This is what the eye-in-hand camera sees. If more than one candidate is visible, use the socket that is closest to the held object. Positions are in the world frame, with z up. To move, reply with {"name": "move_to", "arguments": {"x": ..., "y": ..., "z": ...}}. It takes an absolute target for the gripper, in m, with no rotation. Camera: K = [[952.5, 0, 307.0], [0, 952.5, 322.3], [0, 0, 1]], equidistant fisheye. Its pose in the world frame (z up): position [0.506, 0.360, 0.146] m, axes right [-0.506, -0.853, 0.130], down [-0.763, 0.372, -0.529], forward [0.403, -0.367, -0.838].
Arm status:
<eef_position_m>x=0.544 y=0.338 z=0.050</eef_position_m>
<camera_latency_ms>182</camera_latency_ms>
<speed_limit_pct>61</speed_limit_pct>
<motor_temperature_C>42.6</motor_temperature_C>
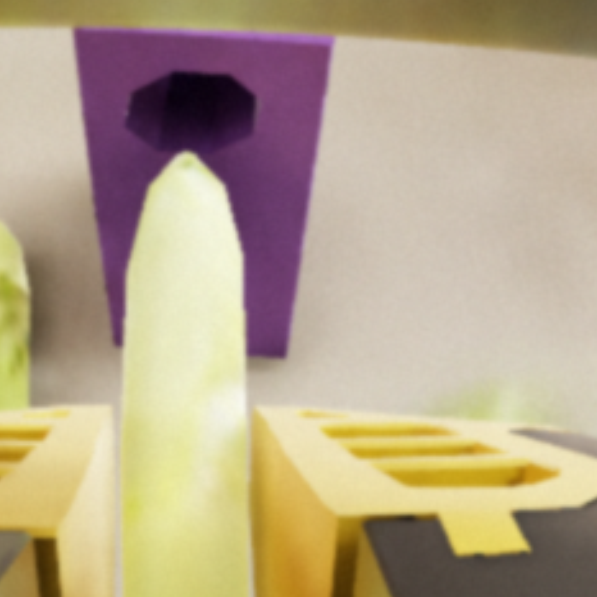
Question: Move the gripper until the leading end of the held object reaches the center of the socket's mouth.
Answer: {"name": "move_to", "arguments": {"x": 0.550, "y": 0.334, "z": 0.050}}
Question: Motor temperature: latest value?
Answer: 42.6 C
